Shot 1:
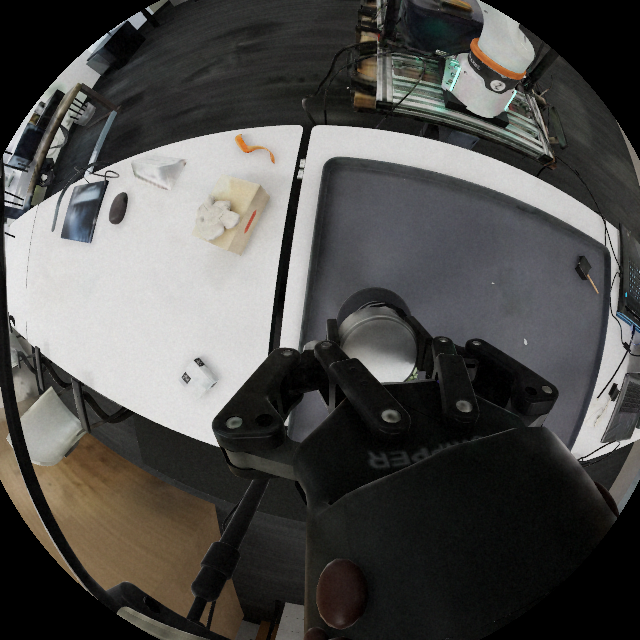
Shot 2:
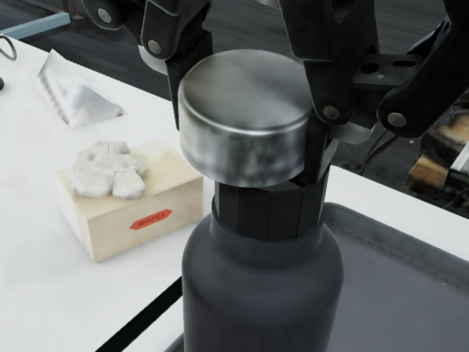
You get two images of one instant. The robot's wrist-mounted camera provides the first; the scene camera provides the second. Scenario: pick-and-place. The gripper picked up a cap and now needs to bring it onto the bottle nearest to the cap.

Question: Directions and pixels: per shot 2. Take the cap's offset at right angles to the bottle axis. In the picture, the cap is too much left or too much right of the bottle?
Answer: Too much left

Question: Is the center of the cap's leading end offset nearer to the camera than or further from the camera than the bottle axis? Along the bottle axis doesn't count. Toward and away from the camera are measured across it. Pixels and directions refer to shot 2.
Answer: Nearer

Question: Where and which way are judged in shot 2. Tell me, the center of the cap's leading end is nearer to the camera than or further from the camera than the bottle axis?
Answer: Nearer

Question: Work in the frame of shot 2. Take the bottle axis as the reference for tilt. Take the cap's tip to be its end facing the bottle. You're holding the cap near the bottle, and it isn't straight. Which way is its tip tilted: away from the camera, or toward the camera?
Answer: away

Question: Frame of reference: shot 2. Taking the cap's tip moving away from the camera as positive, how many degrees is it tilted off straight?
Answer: 9°

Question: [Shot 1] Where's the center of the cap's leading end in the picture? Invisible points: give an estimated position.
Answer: [372, 344]

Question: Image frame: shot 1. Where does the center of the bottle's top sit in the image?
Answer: [383, 334]

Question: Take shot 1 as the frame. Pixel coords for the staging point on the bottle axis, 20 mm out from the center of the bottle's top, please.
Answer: [388, 339]

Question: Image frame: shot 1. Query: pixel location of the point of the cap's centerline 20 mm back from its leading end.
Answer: [378, 355]

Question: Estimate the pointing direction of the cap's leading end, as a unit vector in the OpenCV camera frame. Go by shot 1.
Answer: [0.03, -0.22, 0.97]

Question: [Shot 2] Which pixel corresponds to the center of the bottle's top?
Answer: [272, 159]

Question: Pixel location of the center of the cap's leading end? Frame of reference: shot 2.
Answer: [247, 139]

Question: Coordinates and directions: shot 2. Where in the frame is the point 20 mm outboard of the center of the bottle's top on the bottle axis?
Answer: [277, 113]

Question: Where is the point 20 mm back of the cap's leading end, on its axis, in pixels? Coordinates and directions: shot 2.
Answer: [250, 95]

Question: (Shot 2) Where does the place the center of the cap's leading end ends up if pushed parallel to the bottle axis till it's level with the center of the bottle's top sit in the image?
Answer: [246, 159]

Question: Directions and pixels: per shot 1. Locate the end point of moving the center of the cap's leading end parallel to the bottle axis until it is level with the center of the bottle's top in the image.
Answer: [371, 342]
